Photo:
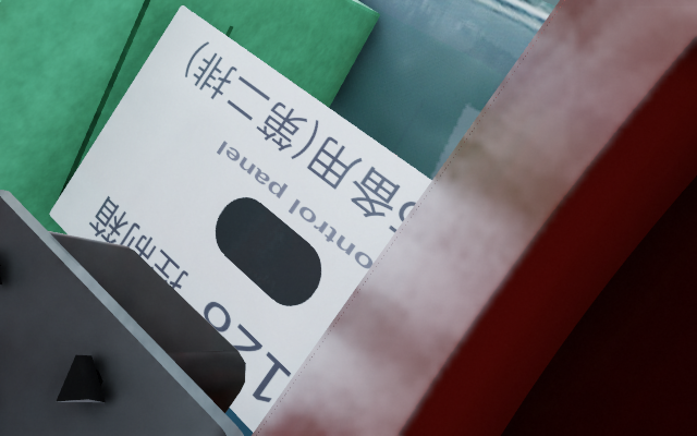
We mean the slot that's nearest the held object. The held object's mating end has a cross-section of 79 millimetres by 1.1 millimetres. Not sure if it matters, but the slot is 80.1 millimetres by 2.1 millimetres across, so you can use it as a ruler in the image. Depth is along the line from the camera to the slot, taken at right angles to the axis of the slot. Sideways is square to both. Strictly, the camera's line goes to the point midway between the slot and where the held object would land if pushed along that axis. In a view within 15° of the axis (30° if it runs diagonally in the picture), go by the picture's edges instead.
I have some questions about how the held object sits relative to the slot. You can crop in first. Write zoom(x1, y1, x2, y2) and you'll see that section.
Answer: zoom(10, 0, 440, 430)
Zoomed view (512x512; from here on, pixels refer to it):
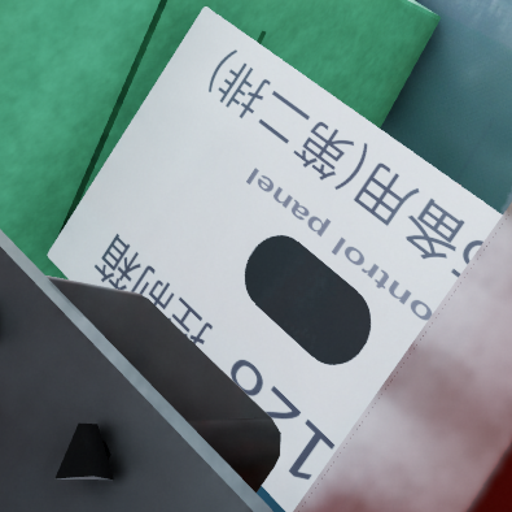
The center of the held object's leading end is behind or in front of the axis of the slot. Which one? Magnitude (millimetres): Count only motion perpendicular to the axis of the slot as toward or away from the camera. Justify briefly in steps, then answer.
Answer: Leading end at [124, 132], slot at [107, 130]
Gap along the axis ≈ 10.0 mm
Pushed straight in, it lands at [103, 114]
Its miss has a component of 14.2 px toward the viewer
Scale that way ≈ 2.81 px/mm
Offset = 14.2 / 2.81 = 5.1 mm
Answer: In front, 5.1 mm
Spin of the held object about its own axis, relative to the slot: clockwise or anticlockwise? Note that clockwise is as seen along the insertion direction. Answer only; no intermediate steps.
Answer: Clockwise
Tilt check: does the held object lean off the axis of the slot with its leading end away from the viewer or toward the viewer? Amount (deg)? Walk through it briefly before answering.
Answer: Leading end at [124, 132]
50 mm back along its center line: [242, 236]
If it were straight, that would be at [241, 240]
The difference has a component of 2.3 px toward the viewer
At about 2.38 px/mm, that's 2.3 / 2.38 = 1.0 mm
Its rear end leans asin(1.0 / 50) = 1° that way, so its leading end points away from the viewer
Answer: Away, 1°
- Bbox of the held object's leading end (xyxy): [47, 5, 204, 254]
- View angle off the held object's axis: 45°
